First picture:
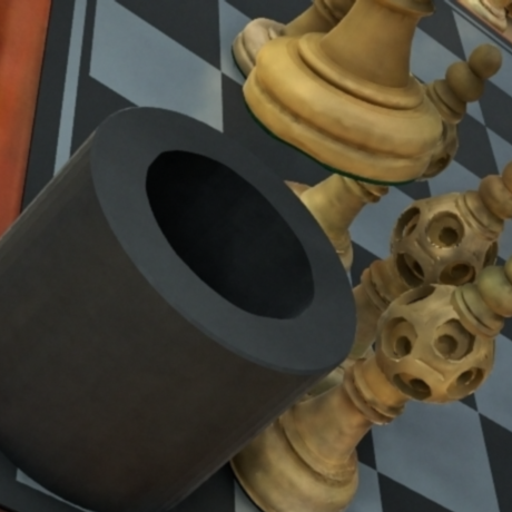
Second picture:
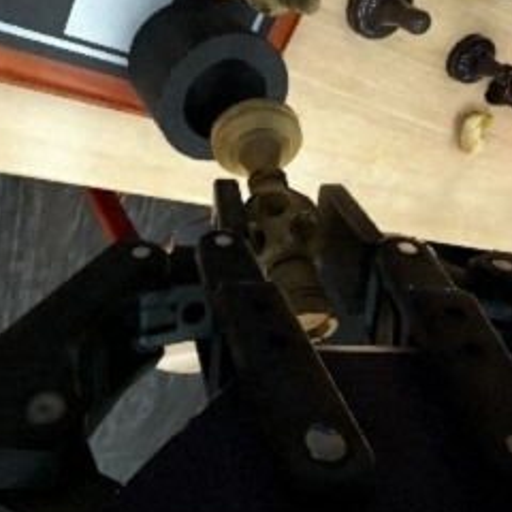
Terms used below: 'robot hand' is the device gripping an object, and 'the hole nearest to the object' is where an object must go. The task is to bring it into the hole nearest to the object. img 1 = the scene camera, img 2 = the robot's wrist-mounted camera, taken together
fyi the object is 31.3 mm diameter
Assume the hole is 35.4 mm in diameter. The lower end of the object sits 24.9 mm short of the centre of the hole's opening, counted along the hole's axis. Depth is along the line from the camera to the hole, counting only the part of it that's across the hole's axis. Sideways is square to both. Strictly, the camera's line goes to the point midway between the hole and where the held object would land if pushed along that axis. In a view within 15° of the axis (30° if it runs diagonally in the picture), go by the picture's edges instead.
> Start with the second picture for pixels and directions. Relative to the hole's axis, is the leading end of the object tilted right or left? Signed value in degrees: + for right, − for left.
+19
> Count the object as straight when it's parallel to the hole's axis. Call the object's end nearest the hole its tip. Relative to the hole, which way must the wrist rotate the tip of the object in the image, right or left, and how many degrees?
Left, 19 degrees
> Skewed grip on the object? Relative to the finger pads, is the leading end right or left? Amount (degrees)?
Left, 5 degrees
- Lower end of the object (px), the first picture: (332, 132)
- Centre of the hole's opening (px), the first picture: (232, 232)
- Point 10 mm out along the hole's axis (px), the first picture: (271, 194)
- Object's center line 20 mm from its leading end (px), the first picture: (385, 18)
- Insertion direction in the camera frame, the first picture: [-0.64, 0.60, 0.48]
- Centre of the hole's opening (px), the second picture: (226, 100)
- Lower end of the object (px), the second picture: (254, 130)
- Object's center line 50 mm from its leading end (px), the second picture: (285, 247)
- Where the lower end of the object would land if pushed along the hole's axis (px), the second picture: (224, 100)
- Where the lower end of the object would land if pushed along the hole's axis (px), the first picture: (233, 230)
